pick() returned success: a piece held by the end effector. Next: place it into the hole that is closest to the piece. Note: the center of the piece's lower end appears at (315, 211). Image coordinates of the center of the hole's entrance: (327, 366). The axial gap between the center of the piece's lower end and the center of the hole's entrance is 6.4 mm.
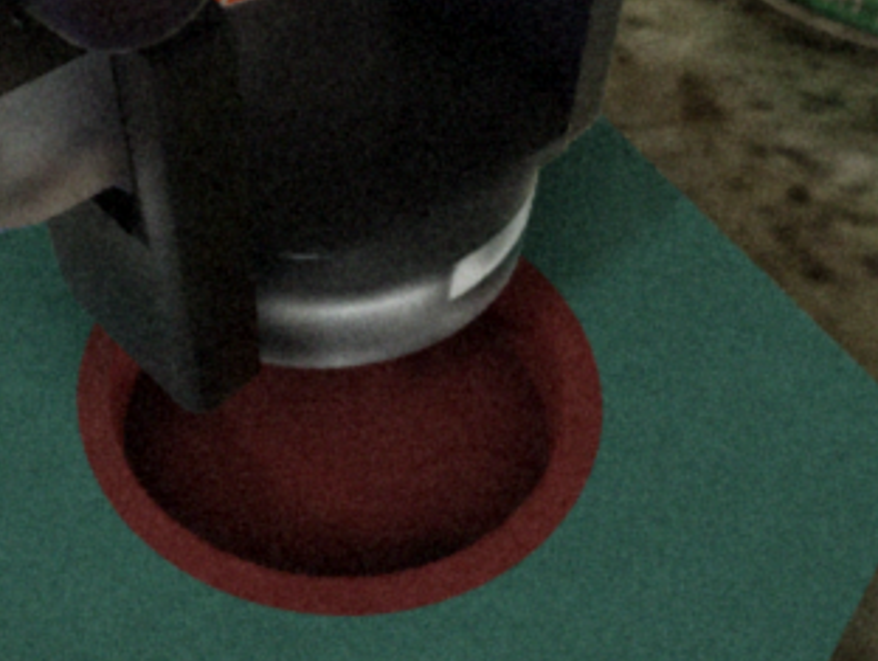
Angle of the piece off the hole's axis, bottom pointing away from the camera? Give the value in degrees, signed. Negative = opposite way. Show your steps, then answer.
If it were straight, the piece would be seen about 46° from end-on
It's seen about 45° from end-on
Its upper end leans 46 - 45 = 1° nearer to the camera, so its bottom points further from the camera
Answer: 1
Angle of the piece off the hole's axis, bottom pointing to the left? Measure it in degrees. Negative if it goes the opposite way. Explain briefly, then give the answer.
Bottom at (315, 211)
10 mm back along its center line: (315, 136)
If it were straight, that would be at (313, 135)
The difference has a component of 1.6 px to the right
At about 10.7 px/mm, that's 1.6 / 10.7 = 0.1 mm
Its upper end leans asin(0.1 / 10) = 1° that way, so its bottom points to the left
Answer: 1
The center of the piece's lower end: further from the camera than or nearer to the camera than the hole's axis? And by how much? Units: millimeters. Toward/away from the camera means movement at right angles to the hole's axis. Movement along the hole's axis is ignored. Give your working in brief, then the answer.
Bottom at (315, 211), hole at (327, 366)
Gap along the axis ≈ 6.4 mm
Pushed straight in, it lands at (317, 254)
Its miss has a component of 111.4 px further from the camera
Scale that way ≈ 7.52 px/mm
Offset = 111.4 / 7.52 = 14.8 mm
Answer: 14.8 mm further
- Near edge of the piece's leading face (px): (319, 371)
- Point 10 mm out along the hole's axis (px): (325, 297)
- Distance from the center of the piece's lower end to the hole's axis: 14.8 mm
